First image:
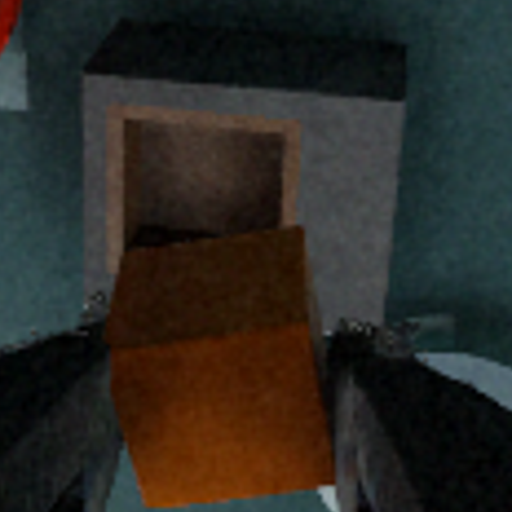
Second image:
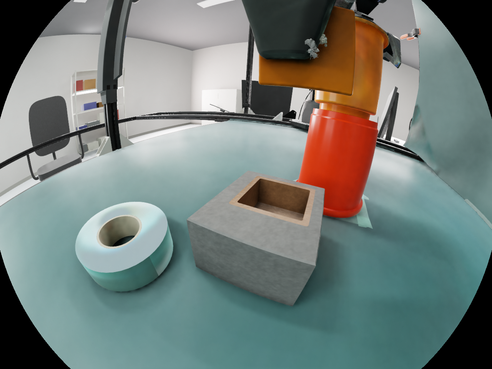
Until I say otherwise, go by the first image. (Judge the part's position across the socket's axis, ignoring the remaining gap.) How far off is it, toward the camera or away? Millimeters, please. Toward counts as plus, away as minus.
+8.3 mm

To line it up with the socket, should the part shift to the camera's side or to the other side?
the other side

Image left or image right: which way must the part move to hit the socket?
Image left

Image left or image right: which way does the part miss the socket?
Image right

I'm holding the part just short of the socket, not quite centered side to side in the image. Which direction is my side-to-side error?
Rightward.

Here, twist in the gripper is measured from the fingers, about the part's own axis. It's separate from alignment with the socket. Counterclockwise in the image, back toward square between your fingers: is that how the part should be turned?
No

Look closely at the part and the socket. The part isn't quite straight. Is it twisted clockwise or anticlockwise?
anticlockwise

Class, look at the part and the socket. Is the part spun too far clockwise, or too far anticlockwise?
anticlockwise

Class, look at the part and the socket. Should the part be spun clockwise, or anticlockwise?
clockwise

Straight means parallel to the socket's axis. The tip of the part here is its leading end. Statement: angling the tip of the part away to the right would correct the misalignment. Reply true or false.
true

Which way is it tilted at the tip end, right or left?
left
